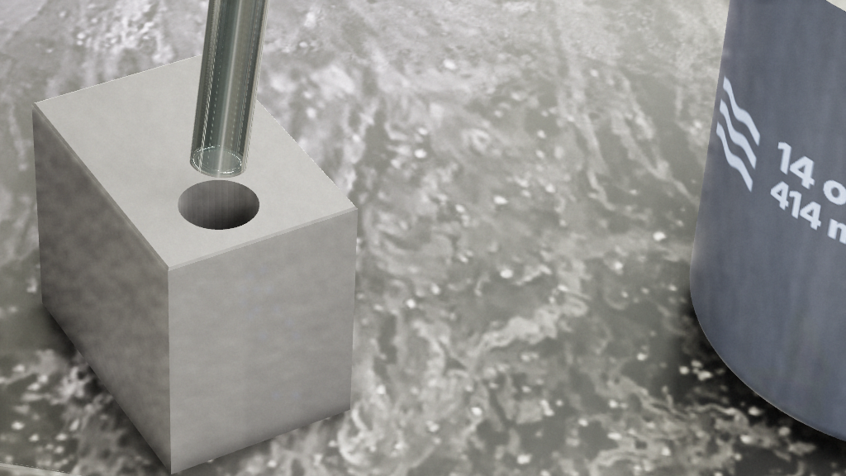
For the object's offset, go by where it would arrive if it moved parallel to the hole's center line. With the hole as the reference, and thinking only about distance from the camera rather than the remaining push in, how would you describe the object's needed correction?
Closer to the camera
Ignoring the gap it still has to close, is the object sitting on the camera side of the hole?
No
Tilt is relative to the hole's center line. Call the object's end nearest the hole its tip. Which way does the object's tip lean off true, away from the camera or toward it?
Toward
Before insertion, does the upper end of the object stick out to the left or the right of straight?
right
